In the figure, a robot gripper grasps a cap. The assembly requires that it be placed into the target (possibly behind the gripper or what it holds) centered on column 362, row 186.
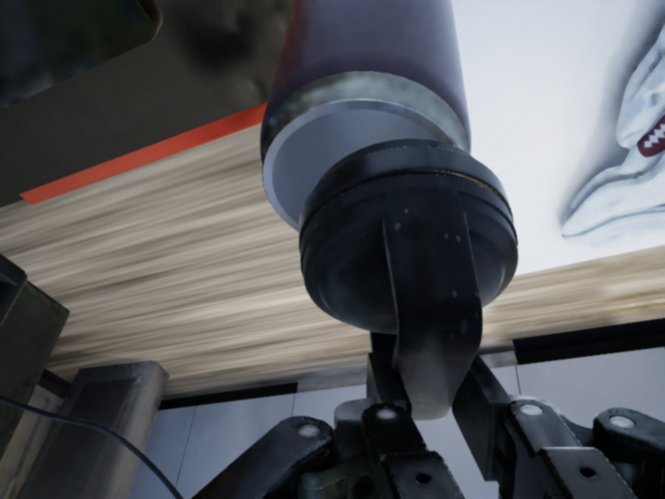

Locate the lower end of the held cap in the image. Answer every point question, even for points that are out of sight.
x=399, y=209

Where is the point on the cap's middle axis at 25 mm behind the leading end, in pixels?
x=407, y=260

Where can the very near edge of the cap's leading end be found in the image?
x=404, y=138

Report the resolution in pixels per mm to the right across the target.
2.6

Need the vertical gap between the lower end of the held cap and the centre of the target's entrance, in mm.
6

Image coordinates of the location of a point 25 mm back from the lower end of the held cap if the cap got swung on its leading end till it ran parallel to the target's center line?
x=399, y=259

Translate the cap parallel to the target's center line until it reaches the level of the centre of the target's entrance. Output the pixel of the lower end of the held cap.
x=399, y=198

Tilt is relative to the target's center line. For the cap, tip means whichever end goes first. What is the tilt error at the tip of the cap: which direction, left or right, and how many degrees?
Left, 6.1°

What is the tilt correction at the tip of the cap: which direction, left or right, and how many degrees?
Right, 6.1°

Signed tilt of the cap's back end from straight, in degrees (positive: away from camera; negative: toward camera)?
+2.6°

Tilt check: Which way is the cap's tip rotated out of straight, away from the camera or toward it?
The tip is rotated 2.6° toward the camera.

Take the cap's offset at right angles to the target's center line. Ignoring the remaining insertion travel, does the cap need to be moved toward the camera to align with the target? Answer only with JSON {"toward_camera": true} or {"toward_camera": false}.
{"toward_camera": true}
